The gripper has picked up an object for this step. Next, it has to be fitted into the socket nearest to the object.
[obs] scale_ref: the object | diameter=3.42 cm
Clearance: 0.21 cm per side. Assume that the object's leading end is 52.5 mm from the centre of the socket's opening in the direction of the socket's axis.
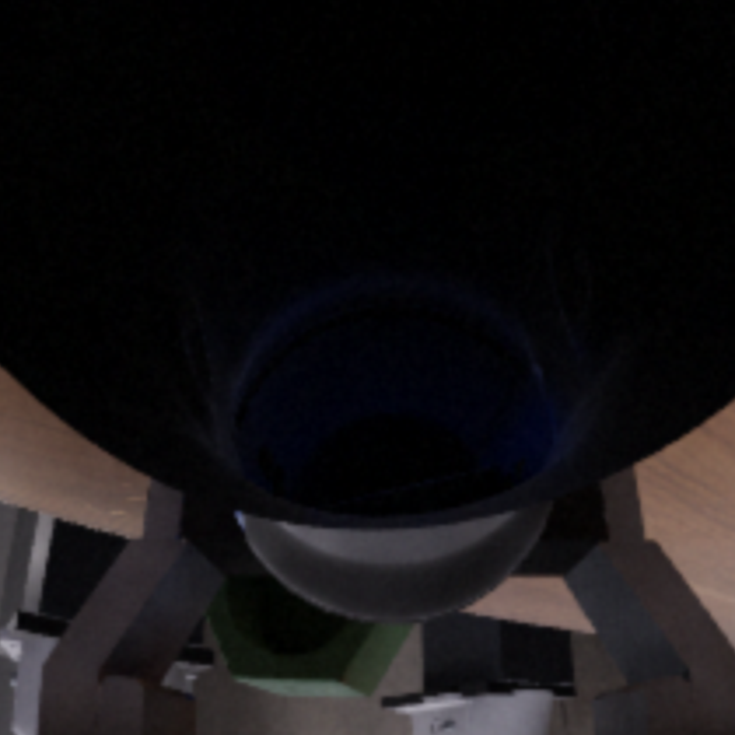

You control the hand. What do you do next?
Swing the object's rear end 9.9° left and 13.4° toward the top of the picture, pivoting on its leading end. Move the object 37.7 mm left and 3.7 mm toward the top of the picture. Then push it straight in.
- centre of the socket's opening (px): x=290, y=586
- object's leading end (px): x=393, y=525
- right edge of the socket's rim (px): x=359, y=585
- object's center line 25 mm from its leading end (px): x=393, y=503
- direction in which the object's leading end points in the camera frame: [-0.05, 0.24, 0.97]
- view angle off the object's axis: 7.4°
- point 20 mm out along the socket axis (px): x=265, y=564
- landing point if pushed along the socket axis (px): x=428, y=597
